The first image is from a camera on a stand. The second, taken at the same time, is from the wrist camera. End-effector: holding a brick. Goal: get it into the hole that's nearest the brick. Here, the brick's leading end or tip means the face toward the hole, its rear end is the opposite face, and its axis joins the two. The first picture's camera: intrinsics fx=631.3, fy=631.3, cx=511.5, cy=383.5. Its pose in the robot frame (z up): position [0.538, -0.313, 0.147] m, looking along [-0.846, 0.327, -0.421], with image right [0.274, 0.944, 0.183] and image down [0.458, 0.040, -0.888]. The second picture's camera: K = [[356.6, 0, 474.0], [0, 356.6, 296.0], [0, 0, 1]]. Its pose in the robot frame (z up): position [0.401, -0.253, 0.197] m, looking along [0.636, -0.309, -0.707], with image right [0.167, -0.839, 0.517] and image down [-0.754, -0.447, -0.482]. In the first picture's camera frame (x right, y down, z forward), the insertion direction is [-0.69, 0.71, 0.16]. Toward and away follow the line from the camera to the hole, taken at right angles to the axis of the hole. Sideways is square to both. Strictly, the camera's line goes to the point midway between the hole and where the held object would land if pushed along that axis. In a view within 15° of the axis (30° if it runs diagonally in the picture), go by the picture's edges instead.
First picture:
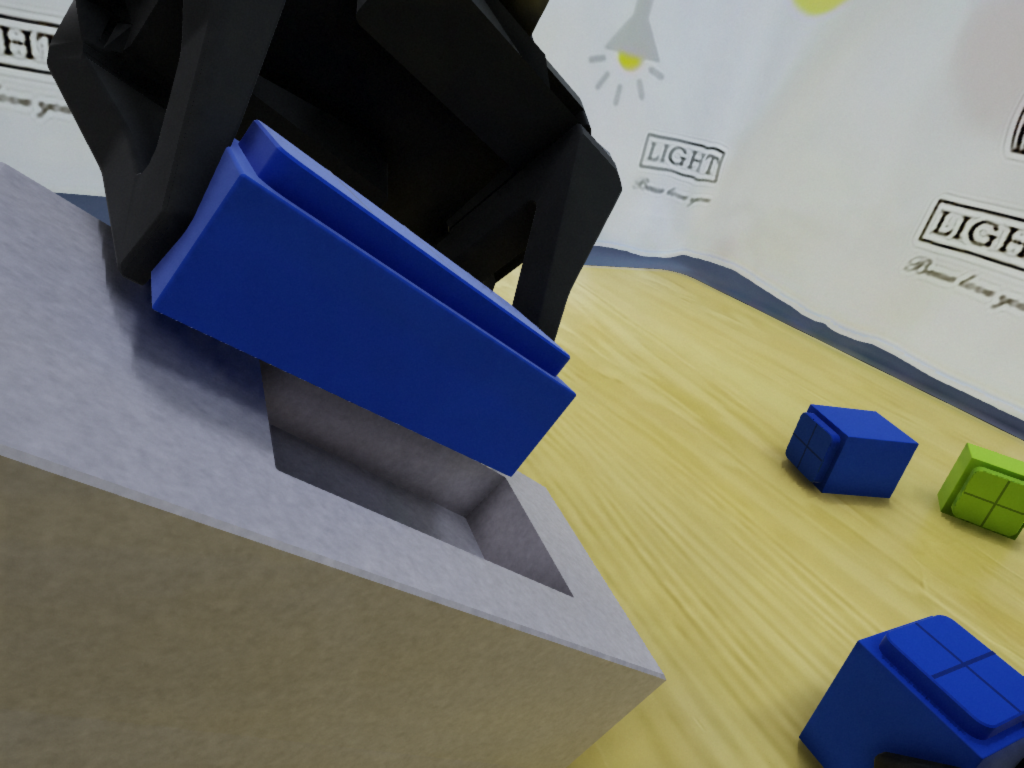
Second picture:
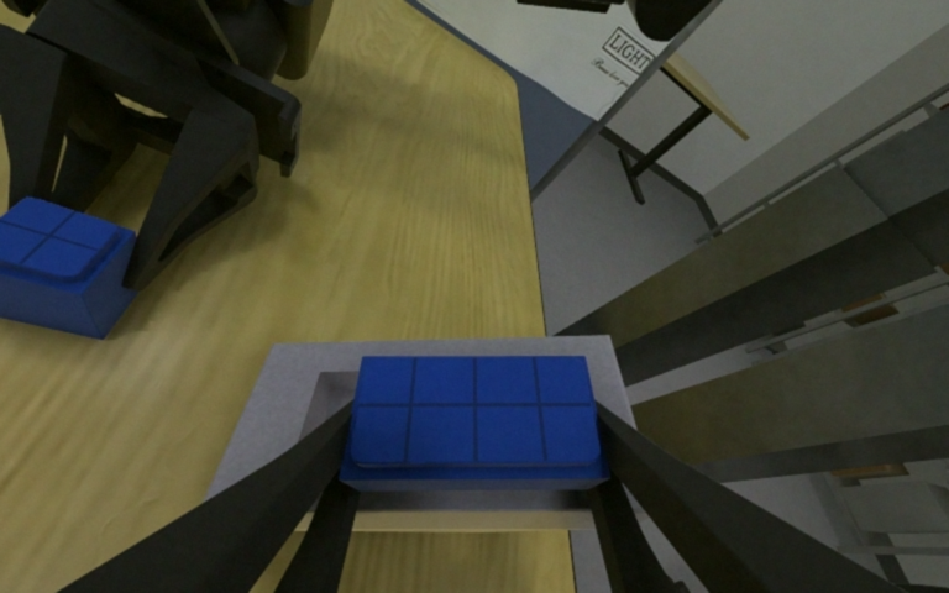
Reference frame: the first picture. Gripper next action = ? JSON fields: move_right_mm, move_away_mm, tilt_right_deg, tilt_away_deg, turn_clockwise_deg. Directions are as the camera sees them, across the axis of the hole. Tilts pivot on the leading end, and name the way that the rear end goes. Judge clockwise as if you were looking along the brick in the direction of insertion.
{"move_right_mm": 23.7, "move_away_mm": 7.3, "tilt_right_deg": 6, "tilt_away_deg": -2, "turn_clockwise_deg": 1}
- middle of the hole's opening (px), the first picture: [426, 474]
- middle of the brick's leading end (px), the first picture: [344, 363]
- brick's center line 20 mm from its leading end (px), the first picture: [414, 267]
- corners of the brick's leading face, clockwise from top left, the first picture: [148, 229], [447, 392], [511, 478], [150, 309]
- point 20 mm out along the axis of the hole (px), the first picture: [500, 398]
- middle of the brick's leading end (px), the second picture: [473, 431]
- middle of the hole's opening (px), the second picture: [405, 418]
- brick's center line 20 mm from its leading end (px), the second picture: [474, 410]
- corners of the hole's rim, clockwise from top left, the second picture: [320, 371], [504, 367], [511, 477], [285, 478]
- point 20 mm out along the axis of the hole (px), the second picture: [391, 391]
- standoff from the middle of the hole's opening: 7.7 mm
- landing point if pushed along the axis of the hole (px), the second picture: [475, 440]
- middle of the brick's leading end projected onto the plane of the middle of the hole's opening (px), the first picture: [315, 396]

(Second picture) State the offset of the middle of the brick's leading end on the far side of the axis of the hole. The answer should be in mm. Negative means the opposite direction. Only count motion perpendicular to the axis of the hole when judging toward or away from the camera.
-15.8

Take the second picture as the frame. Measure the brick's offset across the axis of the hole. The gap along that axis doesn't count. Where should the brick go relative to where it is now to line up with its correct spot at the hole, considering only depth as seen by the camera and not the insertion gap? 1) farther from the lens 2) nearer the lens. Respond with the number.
1
